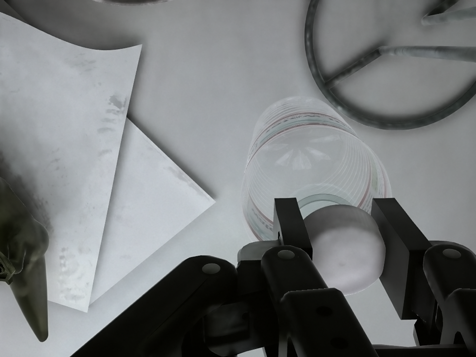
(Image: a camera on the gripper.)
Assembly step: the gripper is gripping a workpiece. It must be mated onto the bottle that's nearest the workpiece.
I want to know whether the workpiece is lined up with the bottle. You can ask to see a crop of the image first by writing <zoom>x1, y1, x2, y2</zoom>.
<zoom>210, 130, 410, 330</zoom>
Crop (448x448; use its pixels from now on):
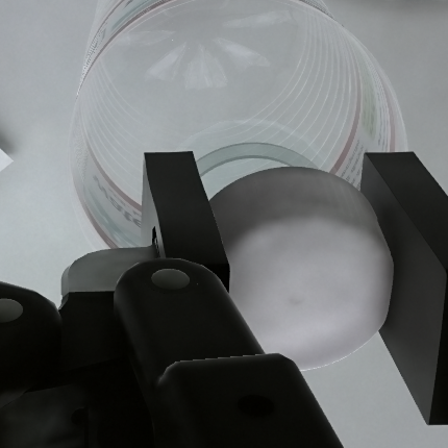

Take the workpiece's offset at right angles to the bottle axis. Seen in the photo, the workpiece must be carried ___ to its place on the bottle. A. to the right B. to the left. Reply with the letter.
B

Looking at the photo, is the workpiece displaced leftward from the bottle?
No

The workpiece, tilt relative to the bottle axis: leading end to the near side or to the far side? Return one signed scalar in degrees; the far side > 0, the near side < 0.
-14

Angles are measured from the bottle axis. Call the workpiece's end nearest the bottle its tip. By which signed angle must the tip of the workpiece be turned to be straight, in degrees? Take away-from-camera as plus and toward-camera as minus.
+14°

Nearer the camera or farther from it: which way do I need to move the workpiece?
Farther from it.

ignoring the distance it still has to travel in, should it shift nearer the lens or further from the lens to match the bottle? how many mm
further from the lens, 2.1 mm
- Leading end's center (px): [282, 249]
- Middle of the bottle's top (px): [252, 232]
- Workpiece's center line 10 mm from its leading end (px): [295, 293]
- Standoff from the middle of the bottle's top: 14.5 mm
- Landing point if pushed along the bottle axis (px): [270, 213]
